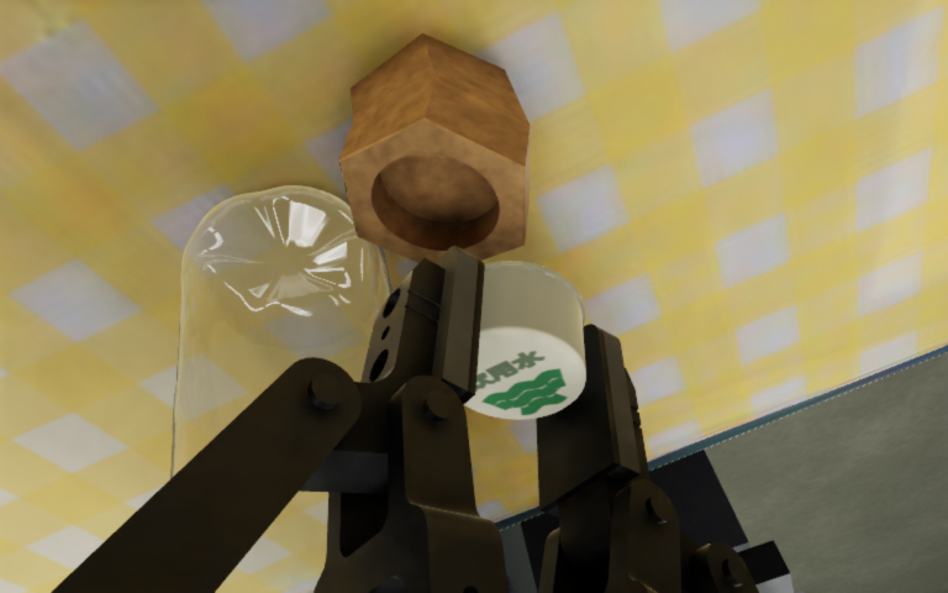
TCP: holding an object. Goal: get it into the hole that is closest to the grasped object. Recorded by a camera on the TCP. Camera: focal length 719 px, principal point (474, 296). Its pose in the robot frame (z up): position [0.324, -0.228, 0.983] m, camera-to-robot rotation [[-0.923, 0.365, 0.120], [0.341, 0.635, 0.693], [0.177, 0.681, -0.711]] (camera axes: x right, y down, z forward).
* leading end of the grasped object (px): (513, 312)
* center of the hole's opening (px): (435, 205)
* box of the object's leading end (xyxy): [443, 260, 585, 356]
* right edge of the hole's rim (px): (498, 216)
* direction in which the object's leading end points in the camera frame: [0.08, -0.72, 0.69]
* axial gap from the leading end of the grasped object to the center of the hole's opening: 31.1 mm
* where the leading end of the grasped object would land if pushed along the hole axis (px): (524, 215)
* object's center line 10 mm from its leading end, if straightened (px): (509, 348)
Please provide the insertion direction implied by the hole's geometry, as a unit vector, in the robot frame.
[-0.31, 0.00, -0.95]
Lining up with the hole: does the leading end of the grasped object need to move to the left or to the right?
left
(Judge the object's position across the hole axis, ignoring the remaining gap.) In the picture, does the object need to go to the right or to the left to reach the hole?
It needs to go to the left.
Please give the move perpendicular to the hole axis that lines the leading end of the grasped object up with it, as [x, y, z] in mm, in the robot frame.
[19.8, -8.3, -6.6]
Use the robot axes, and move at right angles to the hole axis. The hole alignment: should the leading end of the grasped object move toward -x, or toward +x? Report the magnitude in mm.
19.8 mm +x
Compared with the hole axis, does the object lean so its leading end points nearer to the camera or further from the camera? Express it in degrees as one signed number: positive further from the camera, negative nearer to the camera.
4.0
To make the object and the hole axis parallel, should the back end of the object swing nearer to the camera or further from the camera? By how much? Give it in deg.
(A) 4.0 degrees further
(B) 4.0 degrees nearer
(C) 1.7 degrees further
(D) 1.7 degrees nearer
A
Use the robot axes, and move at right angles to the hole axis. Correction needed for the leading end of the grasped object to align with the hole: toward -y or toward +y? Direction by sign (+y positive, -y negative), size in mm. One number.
-8.3
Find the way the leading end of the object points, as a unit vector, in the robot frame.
[-0.25, 0.05, -0.97]
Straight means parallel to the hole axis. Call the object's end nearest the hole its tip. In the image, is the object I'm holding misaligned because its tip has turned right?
No
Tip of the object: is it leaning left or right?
Left.
